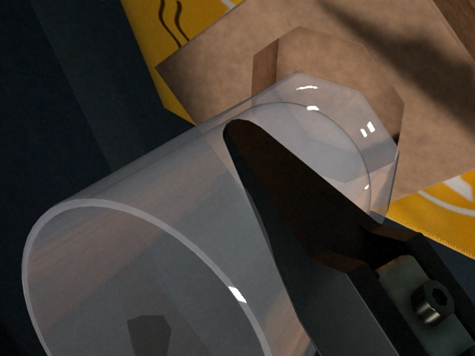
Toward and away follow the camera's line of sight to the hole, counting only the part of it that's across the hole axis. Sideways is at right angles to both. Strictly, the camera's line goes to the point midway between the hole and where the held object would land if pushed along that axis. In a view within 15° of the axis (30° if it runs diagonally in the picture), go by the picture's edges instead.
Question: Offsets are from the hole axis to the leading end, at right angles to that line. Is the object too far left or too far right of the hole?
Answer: right
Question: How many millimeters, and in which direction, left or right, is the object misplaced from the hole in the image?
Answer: 7.0 mm, right
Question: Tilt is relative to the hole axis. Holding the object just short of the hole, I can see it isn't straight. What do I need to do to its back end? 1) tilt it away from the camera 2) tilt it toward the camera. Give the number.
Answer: 1
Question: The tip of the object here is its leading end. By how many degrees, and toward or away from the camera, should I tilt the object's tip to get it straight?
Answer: 4 degrees, toward the camera.
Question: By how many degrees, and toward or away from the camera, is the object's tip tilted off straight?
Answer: 4 degrees, away from the camera.
